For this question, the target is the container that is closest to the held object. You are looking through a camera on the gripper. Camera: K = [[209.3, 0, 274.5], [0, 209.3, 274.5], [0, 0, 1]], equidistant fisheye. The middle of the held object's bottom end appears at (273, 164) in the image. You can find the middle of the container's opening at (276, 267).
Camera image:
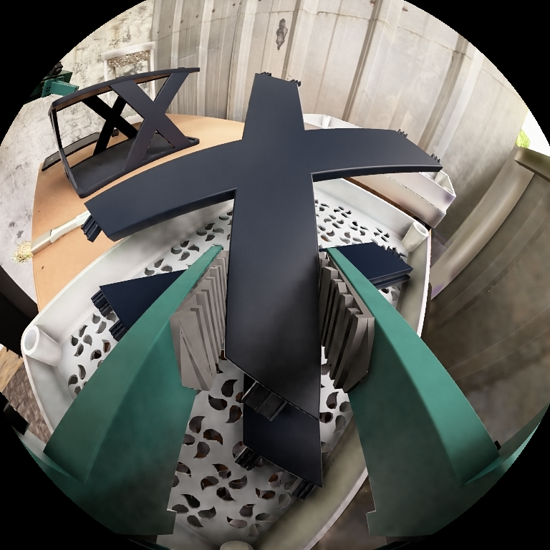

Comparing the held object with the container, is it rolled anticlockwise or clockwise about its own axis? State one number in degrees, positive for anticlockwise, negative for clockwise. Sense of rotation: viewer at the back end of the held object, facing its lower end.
0
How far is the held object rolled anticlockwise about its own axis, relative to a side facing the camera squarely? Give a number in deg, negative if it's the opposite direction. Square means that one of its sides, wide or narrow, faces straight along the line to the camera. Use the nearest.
-36
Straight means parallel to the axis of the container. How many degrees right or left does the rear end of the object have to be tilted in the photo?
3° right.
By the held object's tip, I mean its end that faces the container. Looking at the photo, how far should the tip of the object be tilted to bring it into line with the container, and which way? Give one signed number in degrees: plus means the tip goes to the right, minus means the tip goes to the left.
-3°
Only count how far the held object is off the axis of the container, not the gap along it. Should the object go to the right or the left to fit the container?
It should go to the right.
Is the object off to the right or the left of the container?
It's off to the left.
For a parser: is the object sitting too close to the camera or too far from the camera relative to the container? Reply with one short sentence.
It is too far from the camera.
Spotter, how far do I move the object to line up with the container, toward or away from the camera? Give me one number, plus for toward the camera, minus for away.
+28.0 mm
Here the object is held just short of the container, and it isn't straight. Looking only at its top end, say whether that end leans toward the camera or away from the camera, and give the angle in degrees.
Toward the camera, 24°
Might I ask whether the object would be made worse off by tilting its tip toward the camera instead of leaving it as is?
No
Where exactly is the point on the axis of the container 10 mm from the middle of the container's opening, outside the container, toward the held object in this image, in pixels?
(279, 254)
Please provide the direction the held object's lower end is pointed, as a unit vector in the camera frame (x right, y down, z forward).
[-0.03, 0.24, 0.97]
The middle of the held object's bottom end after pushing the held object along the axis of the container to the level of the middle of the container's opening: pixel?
(264, 229)
